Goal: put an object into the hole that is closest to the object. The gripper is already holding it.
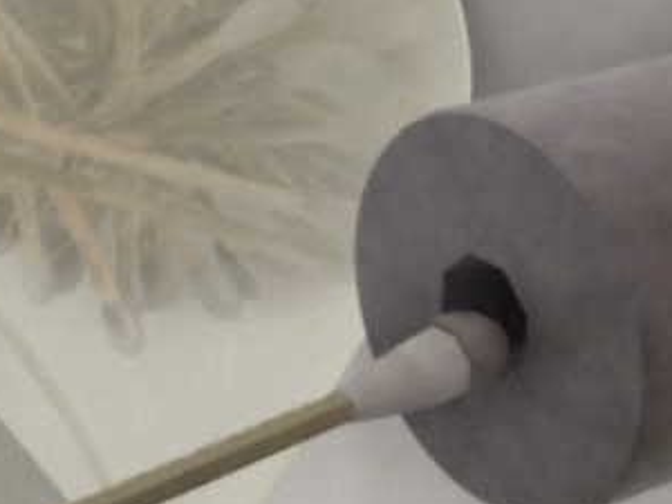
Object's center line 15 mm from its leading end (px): [318, 416]
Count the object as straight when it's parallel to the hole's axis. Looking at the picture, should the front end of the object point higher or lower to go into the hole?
lower
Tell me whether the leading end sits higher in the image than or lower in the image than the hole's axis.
Lower
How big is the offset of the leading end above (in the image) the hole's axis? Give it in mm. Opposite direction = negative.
-2
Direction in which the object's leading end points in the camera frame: [0.85, -0.26, 0.45]
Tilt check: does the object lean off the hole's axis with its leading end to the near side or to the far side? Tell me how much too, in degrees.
Far side, 1°
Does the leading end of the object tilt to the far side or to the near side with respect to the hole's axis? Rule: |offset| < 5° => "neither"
neither
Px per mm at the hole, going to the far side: 9.5
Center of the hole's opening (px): [482, 316]
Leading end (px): [497, 339]
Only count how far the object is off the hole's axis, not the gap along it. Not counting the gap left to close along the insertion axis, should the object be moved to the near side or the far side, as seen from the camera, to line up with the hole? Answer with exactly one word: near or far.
far
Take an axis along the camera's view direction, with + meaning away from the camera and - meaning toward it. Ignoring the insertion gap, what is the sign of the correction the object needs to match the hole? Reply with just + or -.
+
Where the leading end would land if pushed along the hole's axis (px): [507, 336]
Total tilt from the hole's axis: 5°
